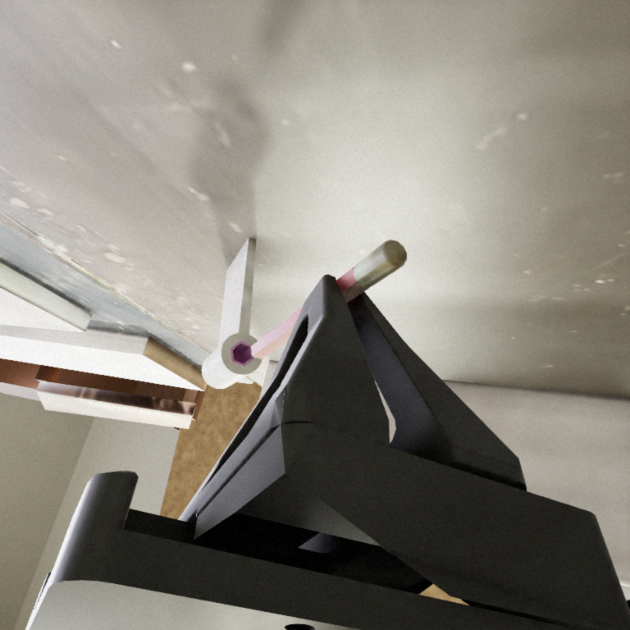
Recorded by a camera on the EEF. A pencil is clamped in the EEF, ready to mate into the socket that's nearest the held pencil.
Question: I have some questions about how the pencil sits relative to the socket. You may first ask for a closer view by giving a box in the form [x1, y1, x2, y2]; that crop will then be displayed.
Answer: [210, 310, 310, 410]
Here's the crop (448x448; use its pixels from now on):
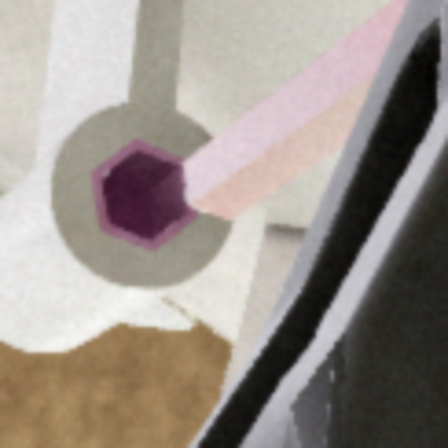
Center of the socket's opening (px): (144, 194)
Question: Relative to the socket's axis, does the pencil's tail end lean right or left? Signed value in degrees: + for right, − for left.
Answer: 2
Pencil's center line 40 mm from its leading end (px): (331, 101)
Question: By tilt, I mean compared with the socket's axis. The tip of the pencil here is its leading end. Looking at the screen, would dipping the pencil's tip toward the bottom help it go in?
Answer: No
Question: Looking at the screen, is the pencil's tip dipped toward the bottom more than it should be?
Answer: Yes
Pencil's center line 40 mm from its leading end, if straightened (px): (314, 114)
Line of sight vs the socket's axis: 18 degrees
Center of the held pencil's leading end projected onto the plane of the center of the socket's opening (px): (140, 237)
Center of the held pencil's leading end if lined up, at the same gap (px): (194, 156)
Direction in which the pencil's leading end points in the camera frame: [-0.41, 0.29, 0.87]
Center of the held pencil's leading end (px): (190, 201)
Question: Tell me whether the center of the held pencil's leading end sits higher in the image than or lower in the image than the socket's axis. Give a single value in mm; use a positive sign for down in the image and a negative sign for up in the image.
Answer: 4.7
